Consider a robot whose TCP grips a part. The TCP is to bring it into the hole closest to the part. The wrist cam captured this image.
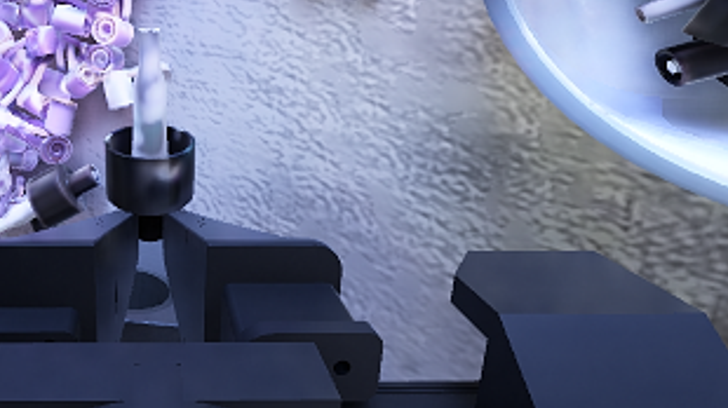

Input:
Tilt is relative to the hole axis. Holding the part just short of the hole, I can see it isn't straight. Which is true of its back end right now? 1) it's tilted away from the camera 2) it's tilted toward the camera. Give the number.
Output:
2

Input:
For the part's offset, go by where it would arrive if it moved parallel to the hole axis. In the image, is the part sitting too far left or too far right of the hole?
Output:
Right

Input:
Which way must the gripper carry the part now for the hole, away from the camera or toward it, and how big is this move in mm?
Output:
Away from the camera, 16.2 mm.

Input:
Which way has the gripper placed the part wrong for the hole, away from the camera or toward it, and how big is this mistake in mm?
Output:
Toward the camera, 16.2 mm.

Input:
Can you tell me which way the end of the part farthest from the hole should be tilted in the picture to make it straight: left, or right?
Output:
Right
